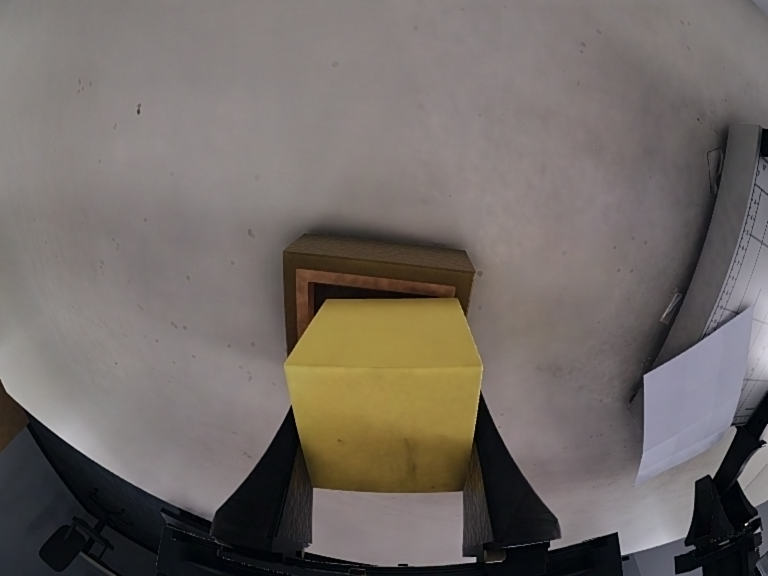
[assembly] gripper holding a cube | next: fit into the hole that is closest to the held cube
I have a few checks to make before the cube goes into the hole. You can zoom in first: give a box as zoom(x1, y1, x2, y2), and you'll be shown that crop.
zoom(220, 230, 550, 560)
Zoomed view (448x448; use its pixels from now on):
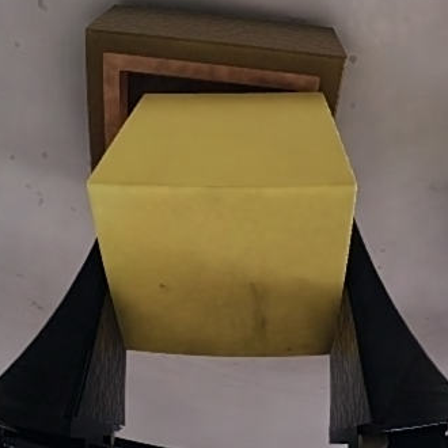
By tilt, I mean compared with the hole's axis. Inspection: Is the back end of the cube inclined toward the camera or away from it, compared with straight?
The back end is inclined 5° toward the camera.
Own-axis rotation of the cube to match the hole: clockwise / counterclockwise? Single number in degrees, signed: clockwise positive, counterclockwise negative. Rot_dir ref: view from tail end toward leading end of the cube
7
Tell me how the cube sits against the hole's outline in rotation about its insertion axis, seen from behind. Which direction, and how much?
Counterclockwise, 7 degrees
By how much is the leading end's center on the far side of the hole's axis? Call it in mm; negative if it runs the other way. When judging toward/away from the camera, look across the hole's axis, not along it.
1.7
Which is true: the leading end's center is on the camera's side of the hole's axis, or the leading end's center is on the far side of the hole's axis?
Far side
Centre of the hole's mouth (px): (202, 157)
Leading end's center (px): (234, 171)
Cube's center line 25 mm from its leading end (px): (231, 211)
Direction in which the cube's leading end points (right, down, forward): [0.07, -0.31, 0.95]
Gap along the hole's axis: 3.2 mm
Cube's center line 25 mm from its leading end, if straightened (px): (229, 216)
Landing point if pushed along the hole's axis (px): (235, 166)
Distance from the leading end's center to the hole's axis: 12.3 mm
